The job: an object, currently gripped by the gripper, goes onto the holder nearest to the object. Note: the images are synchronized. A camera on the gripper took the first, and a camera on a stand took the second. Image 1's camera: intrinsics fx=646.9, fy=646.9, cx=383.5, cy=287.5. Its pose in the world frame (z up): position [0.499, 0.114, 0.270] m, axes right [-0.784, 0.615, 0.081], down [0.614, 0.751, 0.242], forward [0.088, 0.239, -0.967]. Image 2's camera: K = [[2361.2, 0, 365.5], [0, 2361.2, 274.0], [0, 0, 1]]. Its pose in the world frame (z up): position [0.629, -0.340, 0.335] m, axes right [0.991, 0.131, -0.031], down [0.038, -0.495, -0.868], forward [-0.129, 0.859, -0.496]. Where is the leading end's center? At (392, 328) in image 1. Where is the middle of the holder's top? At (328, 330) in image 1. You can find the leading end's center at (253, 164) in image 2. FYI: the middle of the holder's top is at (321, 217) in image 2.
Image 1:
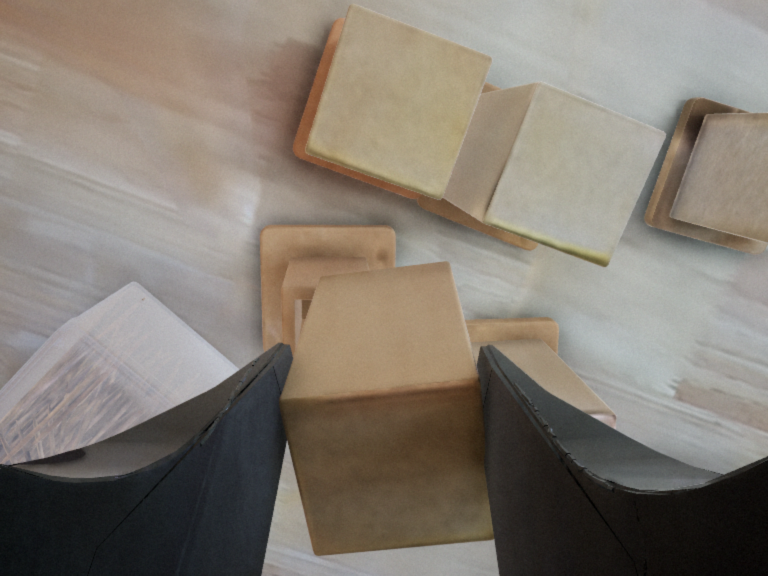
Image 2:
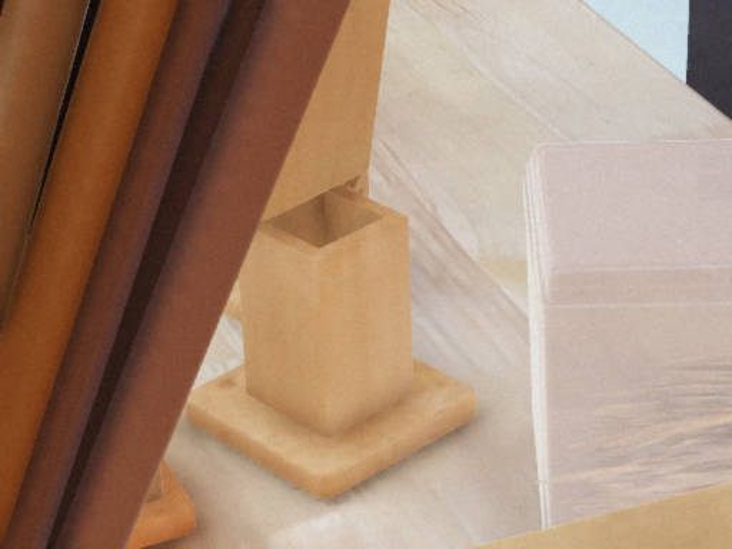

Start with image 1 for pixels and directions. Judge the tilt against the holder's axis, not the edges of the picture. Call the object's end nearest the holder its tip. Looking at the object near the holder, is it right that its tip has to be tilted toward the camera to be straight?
No

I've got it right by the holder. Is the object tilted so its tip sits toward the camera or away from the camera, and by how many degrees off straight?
Tip toward the camera, 5.5°

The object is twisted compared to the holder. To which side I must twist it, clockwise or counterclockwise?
Clockwise

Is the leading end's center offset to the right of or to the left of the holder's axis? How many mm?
Right, 21.4 mm

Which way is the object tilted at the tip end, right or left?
Right

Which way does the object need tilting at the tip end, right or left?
Left
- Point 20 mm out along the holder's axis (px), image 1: (328, 350)
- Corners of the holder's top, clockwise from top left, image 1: (280, 286), (375, 285), (374, 372), (282, 374)
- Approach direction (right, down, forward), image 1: [-0.08, -0.24, 0.97]
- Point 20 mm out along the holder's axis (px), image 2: (318, 144)
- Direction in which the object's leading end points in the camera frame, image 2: [-0.11, 0.87, 0.49]
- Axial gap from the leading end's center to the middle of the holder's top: 8.2 mm
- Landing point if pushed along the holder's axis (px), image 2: (255, 193)
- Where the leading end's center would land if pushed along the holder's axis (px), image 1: (390, 321)

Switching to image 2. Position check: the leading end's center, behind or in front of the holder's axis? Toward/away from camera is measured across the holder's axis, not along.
Behind
